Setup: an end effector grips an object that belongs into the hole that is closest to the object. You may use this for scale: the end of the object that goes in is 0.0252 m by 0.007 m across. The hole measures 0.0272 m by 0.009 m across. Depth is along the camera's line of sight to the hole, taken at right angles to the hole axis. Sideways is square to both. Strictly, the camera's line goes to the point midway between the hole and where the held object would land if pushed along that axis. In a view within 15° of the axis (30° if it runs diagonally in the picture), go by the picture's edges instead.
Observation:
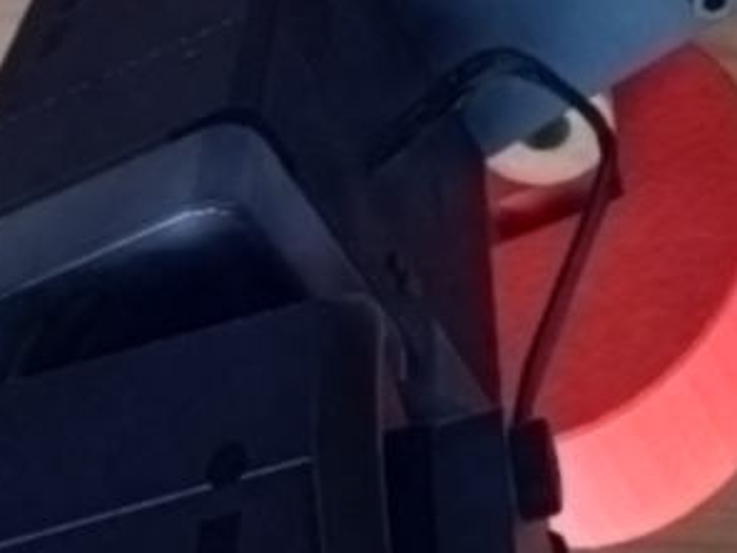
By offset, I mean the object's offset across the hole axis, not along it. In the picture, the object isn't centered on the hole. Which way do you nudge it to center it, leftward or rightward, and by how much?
Leftward, 6.2 mm
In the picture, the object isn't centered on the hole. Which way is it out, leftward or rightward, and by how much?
Rightward, 6.2 mm
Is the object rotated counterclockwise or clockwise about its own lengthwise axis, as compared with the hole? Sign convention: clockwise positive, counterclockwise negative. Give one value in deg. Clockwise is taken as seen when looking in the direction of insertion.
0.2
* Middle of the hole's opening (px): (553, 200)
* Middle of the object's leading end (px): (571, 162)
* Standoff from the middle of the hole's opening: 4.7 mm
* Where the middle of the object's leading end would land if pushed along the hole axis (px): (581, 180)
